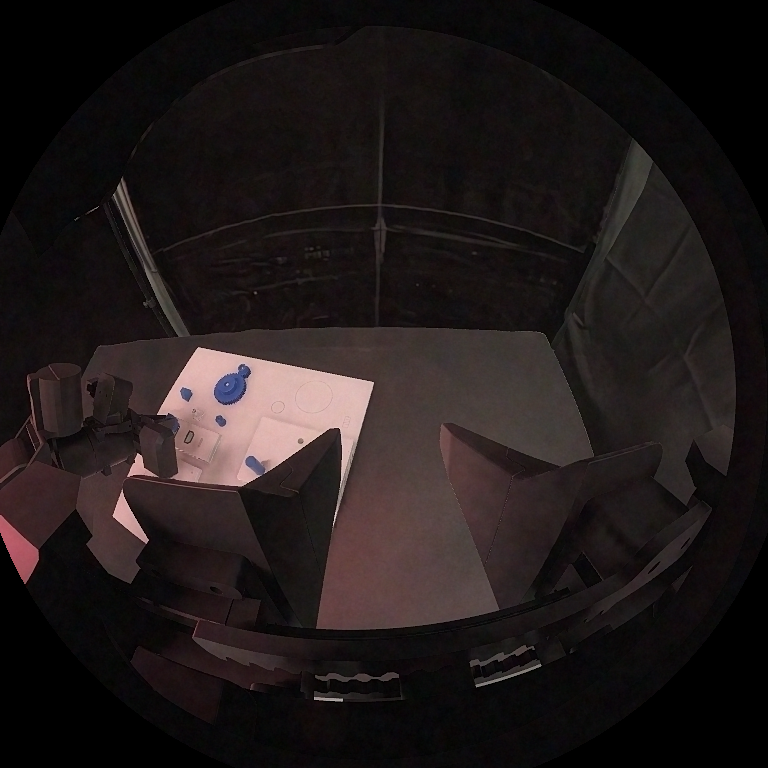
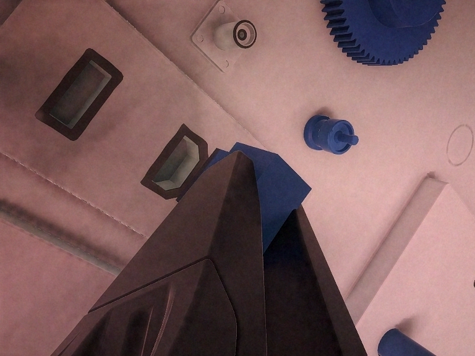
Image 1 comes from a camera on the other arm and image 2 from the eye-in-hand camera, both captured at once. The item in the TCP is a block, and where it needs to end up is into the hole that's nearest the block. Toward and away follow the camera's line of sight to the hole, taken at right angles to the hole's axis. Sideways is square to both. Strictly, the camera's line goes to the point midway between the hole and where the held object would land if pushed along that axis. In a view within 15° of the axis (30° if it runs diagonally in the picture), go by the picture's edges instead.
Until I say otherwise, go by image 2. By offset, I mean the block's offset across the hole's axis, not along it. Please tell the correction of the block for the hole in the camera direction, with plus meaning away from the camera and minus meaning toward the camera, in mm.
+6 mm
